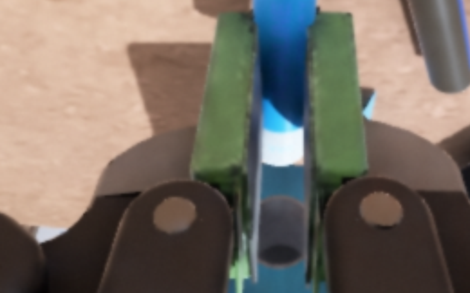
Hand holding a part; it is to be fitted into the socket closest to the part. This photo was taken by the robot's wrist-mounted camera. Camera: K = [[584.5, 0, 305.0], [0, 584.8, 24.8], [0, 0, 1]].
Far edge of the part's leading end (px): (279, 128)
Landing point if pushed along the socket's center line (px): (280, 190)
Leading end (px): (280, 147)
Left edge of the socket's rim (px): (245, 231)
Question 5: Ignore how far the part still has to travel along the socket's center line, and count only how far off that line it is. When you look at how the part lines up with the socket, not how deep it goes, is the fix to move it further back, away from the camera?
No
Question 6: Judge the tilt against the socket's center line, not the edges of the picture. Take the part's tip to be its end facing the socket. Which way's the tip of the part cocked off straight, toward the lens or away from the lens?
Toward
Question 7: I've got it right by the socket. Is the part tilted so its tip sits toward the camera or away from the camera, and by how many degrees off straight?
Tip toward the camera, 14°
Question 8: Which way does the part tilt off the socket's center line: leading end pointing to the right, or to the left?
Left
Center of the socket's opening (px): (279, 230)
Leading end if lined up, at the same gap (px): (278, 190)
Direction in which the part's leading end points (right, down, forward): [-0.05, 0.82, 0.57]
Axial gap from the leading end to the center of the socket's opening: 19 mm
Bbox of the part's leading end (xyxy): [253, 128, 306, 167]
